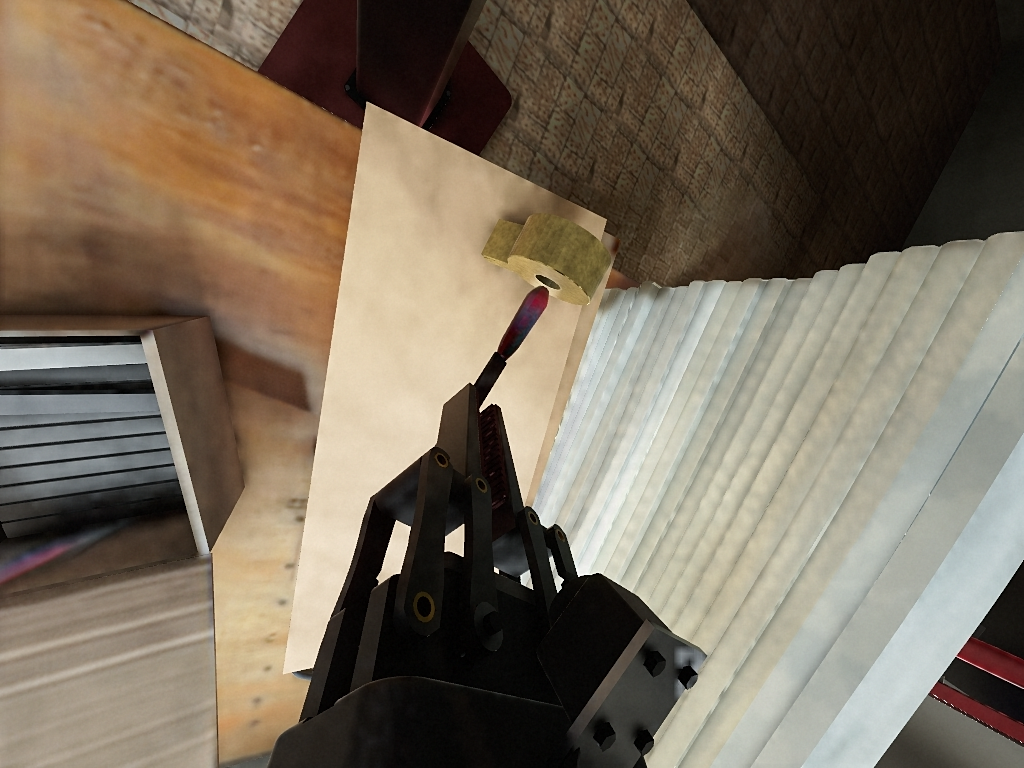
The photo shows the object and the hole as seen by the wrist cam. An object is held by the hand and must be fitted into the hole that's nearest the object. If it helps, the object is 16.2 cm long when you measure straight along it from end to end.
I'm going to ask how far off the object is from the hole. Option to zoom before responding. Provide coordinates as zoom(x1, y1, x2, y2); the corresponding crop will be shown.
zoom(500, 250, 610, 360)
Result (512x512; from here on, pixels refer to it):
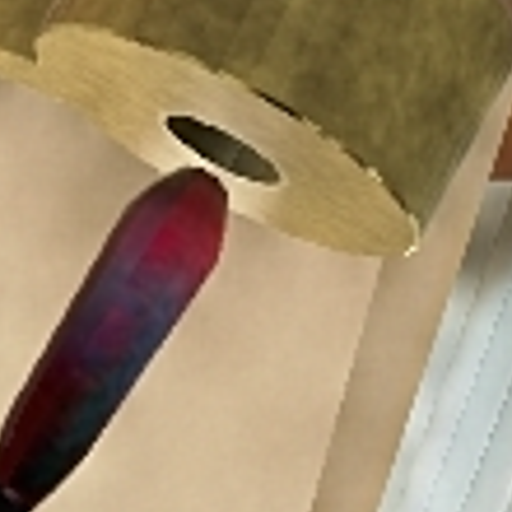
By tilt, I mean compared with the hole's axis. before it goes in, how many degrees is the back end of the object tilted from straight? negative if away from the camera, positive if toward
+23°
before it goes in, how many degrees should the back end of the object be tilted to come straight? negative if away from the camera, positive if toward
-23°
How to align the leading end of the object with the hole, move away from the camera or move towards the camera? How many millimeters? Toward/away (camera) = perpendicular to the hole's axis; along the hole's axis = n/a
Can't tell exactly from this view: probably between 6.0 mm towards and 6.0 mm away. A closer look or another angle would help.
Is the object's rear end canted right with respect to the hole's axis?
no
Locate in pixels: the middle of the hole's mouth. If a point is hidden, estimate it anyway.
(222,150)
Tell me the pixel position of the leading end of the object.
(200,189)
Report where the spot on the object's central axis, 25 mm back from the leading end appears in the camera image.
(124,309)
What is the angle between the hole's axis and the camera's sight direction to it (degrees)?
76
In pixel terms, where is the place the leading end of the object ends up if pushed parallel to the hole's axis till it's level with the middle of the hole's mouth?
(221,149)
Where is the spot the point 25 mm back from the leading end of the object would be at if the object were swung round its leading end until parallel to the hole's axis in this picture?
(123,334)
